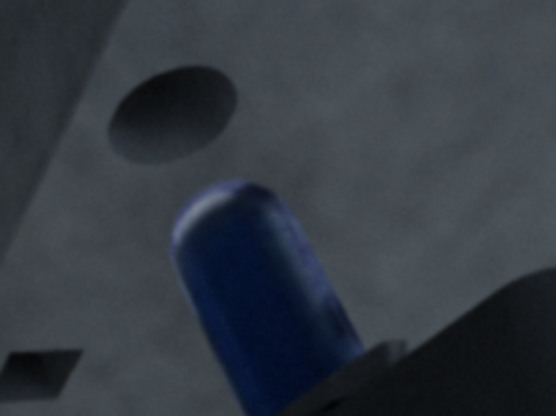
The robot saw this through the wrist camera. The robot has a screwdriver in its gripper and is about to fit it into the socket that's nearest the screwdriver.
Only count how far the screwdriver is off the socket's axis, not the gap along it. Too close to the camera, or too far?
Too close.
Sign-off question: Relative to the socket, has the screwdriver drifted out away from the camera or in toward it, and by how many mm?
In toward the camera, 2.1 mm
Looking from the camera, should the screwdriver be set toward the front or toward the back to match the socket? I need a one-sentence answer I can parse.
It should be set toward the back.
